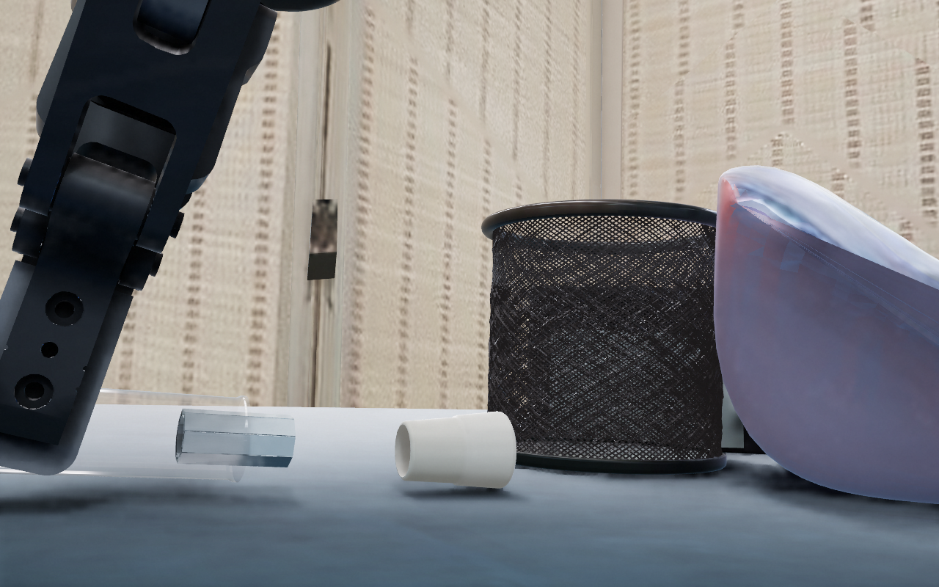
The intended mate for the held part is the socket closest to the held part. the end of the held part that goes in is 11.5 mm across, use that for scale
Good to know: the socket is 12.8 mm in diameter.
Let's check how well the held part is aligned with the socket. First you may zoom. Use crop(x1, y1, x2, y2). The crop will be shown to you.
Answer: crop(40, 107, 520, 587)
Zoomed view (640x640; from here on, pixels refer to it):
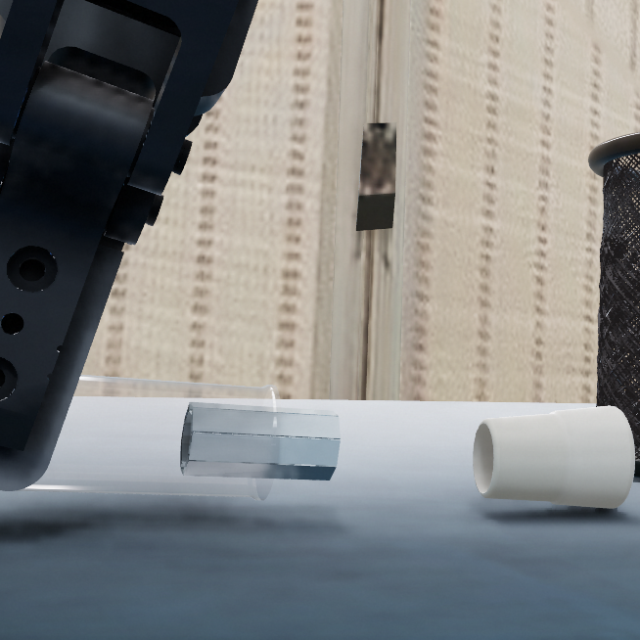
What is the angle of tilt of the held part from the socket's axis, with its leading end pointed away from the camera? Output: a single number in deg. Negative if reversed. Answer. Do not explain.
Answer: 5
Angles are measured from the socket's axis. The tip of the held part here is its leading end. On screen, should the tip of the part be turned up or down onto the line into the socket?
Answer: up
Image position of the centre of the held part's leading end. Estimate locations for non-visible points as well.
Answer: [331, 445]
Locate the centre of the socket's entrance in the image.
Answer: [483, 458]
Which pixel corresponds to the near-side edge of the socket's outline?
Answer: [494, 458]
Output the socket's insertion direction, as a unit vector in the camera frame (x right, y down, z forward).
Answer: [0.93, 0.06, 0.37]
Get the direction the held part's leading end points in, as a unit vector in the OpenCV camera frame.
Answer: [0.89, 0.13, 0.44]
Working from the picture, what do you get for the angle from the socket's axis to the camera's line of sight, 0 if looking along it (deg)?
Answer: 73°
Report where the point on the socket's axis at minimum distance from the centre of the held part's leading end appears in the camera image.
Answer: [329, 459]
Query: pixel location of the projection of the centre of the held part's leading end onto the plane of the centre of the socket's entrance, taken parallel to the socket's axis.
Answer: [484, 444]
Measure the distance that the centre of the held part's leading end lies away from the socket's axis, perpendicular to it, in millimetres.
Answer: 3 mm
